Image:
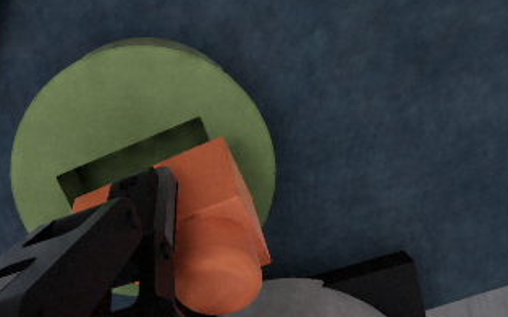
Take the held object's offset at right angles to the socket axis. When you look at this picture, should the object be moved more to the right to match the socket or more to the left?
left
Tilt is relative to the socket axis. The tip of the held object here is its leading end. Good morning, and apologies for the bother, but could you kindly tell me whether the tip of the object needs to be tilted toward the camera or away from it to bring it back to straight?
Away
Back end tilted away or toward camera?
away
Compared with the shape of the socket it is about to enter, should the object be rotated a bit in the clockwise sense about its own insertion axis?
Yes
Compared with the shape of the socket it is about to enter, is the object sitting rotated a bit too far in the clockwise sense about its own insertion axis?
No
